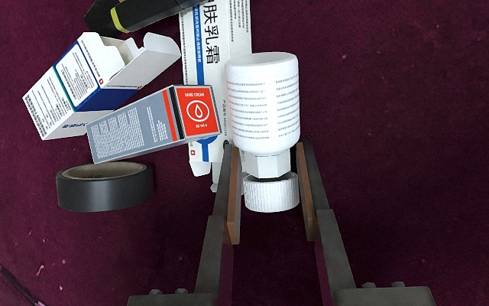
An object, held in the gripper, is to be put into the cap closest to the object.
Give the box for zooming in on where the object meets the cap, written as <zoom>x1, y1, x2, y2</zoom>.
<zoom>130, 30, 360, 260</zoom>
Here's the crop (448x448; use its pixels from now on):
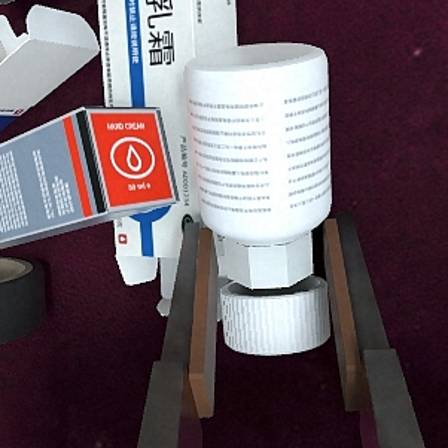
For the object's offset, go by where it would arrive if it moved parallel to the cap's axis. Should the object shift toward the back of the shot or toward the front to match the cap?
Toward the back
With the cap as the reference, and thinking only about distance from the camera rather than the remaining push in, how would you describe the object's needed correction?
Further from the camera
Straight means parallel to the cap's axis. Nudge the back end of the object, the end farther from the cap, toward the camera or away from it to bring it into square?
Away from it
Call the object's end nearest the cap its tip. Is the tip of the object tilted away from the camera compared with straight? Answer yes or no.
yes
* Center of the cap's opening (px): x=273, y=284
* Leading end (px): x=269, y=267
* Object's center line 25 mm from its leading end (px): x=263, y=178
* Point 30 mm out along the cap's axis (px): x=264, y=174
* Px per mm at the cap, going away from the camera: 0.8
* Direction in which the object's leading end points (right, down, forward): [0.10, 0.90, 0.42]
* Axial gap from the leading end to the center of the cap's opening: 6 mm
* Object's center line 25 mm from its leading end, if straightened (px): x=262, y=173
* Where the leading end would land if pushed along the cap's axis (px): x=271, y=288
